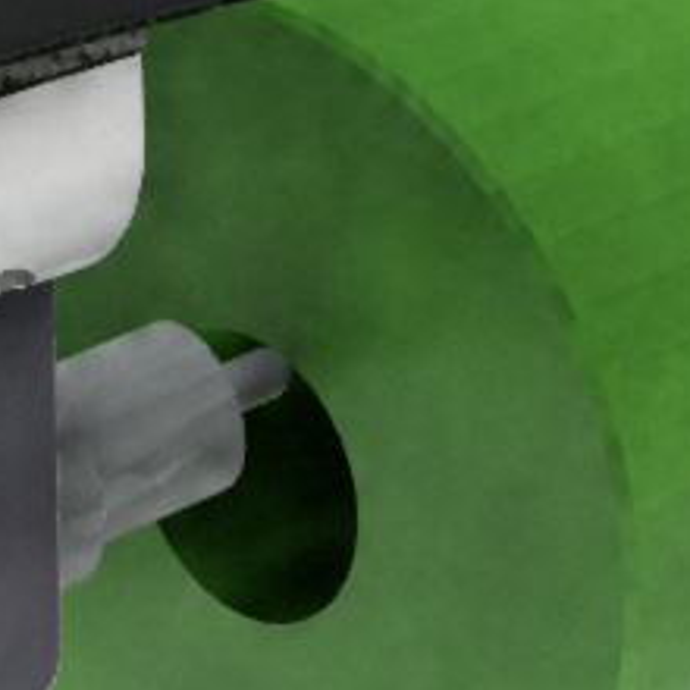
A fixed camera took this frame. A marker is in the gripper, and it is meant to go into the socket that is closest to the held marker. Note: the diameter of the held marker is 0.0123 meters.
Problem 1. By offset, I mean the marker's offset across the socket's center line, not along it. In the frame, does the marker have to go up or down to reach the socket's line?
It has to go down in the frame.
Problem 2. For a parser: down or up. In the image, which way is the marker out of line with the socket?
up
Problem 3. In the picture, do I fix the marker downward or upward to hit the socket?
Fix it downward in the picture.
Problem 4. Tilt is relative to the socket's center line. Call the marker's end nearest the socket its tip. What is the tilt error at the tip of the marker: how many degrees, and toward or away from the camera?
8° toward the camera
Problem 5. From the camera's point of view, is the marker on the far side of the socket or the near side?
The near side
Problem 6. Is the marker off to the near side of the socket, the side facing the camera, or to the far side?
near
